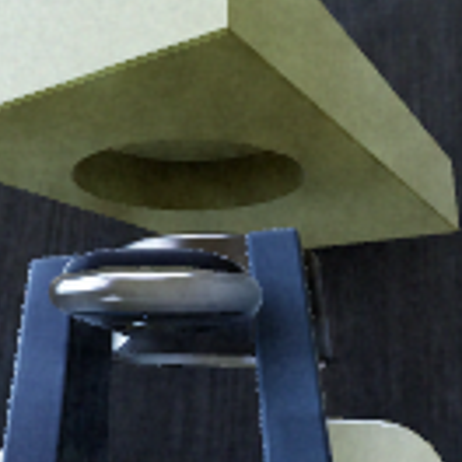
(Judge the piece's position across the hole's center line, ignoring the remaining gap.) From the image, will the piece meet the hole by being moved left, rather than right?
Yes

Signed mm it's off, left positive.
-5.7 mm
